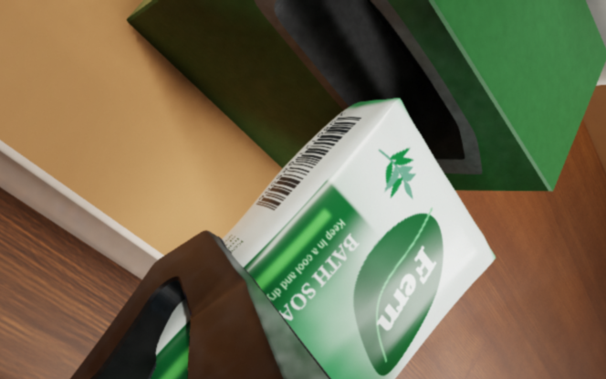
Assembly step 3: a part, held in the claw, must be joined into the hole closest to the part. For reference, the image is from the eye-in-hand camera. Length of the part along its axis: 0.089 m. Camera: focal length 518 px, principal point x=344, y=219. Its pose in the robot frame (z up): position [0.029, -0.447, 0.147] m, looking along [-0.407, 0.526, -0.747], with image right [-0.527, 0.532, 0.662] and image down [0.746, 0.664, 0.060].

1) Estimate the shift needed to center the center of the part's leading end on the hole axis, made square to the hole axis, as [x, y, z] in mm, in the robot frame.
[3.0, -26.5, -2.8]
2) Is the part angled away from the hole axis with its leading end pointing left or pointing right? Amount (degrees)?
Right, 12°
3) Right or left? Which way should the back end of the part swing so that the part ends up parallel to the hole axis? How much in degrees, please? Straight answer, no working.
Right, 12°
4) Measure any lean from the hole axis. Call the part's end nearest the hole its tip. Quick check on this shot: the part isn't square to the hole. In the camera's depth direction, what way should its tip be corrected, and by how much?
Away from the camera, 6°
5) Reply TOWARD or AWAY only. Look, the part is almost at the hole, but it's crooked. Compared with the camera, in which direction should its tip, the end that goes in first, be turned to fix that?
AWAY
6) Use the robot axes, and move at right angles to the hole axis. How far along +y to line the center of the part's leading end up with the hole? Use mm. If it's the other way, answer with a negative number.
-26.5
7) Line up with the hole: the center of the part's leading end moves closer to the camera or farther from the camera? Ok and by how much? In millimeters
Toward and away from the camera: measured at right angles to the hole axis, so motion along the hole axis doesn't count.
Closer, 14.4 mm
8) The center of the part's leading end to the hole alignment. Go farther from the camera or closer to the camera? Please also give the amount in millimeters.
Closer, 14.4 mm
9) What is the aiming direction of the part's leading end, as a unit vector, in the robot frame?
[-0.98, -0.01, 0.22]
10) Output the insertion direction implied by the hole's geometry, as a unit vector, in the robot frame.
[-0.99, -0.11, 0.00]
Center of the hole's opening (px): x=376, y=82
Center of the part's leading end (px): x=429, y=178
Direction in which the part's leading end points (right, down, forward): [0.65, -0.72, 0.23]
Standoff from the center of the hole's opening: 7.3 mm
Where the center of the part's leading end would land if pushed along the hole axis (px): x=441, y=156
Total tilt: 14°
